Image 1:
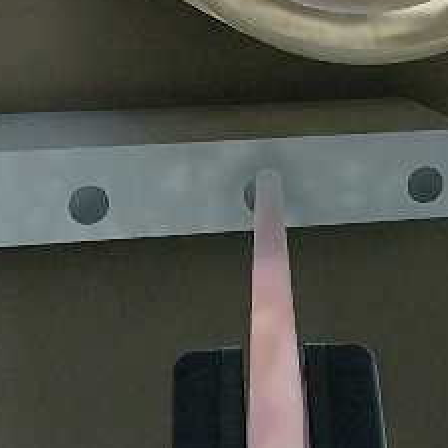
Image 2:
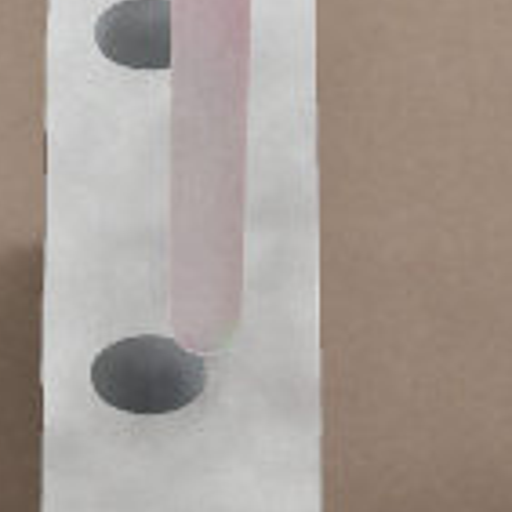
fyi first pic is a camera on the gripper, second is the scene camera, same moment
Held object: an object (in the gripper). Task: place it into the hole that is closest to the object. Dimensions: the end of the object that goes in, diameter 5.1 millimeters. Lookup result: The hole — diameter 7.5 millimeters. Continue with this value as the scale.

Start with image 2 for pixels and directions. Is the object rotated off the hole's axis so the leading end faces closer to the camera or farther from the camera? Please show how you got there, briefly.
If it were straight, the object would be seen about 47° from end-on
It's seen about 61° from end-on
Its back end leans 61 - 47 = 14° farther from the camera, so its leading end points closer to the camera
Answer: closer
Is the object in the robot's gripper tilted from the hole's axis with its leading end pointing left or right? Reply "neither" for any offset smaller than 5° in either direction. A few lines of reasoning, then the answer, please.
Leading end at (203, 346)
10 mm back along its center line: (207, 210)
If it were straight, that would be at (204, 232)
The difference has a component of 2.8 px right
At about 15.69 px/mm, that's 2.8 / 15.69 = 0.2 mm
Its back end leans asin(0.2 / 10) = 1° that way, so its leading end points left
Answer: neither
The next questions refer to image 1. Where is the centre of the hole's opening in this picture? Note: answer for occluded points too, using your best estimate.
(262, 194)
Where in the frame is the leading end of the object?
(268, 179)
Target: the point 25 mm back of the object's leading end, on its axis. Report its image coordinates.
(269, 204)
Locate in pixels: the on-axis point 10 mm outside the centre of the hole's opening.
(275, 205)
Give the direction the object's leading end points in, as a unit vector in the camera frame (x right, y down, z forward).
[-0.09, -0.08, 0.99]
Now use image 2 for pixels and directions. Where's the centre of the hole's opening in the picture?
(148, 374)
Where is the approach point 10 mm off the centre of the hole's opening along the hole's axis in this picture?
(148, 261)
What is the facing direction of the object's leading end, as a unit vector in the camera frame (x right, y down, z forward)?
[0.02, 0.88, 0.48]
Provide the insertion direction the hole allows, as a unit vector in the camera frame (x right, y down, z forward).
[0.05, 0.74, 0.68]
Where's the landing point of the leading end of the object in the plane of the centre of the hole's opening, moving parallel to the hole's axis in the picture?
(203, 379)
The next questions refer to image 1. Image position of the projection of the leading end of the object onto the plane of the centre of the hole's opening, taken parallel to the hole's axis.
(264, 176)
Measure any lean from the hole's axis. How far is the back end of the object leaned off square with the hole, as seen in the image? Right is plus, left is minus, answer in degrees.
-14°
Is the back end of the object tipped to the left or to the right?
left
